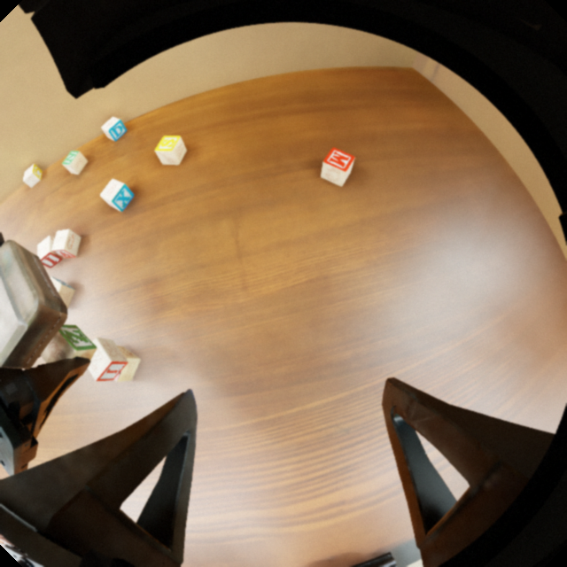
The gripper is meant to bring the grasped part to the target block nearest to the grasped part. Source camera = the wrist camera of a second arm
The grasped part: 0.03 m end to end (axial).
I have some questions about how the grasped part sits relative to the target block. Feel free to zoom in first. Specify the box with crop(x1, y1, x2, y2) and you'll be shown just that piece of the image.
crop(30, 290, 160, 420)
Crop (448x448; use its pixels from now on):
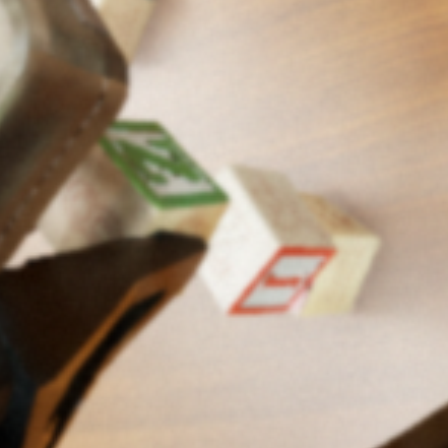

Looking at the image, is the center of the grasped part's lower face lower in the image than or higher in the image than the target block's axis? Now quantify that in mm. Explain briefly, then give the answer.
Leading end at [169, 208], target block at [224, 238]
Gap along the axis ≈ 31.6 mm
Pushed straight on, it lands at [245, 216]
Its miss has a component of 24.6 px toward the top of the picture
Scale that way ≈ 3.67 px/mm
Offset = 24.6 / 3.67 = 6.7 mm
Answer: 6.7 mm higher

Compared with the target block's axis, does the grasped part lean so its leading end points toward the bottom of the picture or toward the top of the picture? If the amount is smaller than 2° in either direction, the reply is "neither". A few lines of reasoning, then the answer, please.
Leading end at [169, 208]
30 mm back along its center line: [91, 216]
If it were straight, that would be at [82, 197]
The difference has a component of 18.1 px toward the bottom of the picture
At about 4.65 px/mm, that's 18.1 / 4.65 = 3.9 mm
Its back end leans asin(3.9 / 30) = 7° that way, so its leading end points toward the top of the picture
Answer: Up

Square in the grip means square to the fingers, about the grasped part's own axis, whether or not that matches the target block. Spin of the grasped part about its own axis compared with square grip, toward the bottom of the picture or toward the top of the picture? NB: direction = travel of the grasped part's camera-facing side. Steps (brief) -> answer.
Across its leading end, its midline runs from [146, 254] to [194, 159]
Square in the fingers, that would run from [140, 247] to [200, 166]
So it's rolled about 9° toward the top of the picture
Answer: Up

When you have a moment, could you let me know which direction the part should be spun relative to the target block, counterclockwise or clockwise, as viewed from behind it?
Clockwise

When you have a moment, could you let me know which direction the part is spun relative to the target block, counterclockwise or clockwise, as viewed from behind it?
Counterclockwise

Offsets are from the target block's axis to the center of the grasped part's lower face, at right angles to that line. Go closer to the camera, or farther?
Farther.

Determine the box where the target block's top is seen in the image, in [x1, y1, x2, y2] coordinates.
[172, 161, 281, 316]

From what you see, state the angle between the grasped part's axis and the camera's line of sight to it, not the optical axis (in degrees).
39

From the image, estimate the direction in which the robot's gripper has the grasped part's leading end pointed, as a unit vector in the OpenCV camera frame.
[-0.09, 0.15, 0.98]
